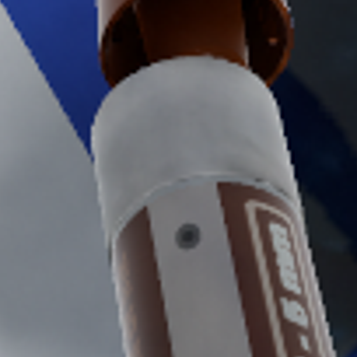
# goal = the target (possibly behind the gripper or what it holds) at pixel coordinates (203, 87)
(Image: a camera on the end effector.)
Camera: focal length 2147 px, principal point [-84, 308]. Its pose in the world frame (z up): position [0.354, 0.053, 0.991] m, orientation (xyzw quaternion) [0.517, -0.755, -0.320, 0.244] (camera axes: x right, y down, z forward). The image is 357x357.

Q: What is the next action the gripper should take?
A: Move the grasped marker 2.5 mm right and 4.2 mm toward the camera. Then guide it straight on.
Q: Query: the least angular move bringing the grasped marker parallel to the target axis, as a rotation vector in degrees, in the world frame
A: [-1, -1, 0]
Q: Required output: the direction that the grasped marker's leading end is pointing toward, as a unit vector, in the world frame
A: [-0.02, 0.01, -1.00]
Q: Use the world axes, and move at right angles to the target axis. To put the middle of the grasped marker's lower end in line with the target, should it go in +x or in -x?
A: +x
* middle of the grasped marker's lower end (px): [184, 127]
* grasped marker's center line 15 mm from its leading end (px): [205, 236]
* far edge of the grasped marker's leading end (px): [197, 194]
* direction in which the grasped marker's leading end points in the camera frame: [-0.04, -0.72, 0.70]
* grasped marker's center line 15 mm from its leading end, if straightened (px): [204, 240]
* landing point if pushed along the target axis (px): [183, 124]
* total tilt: 1.6 degrees
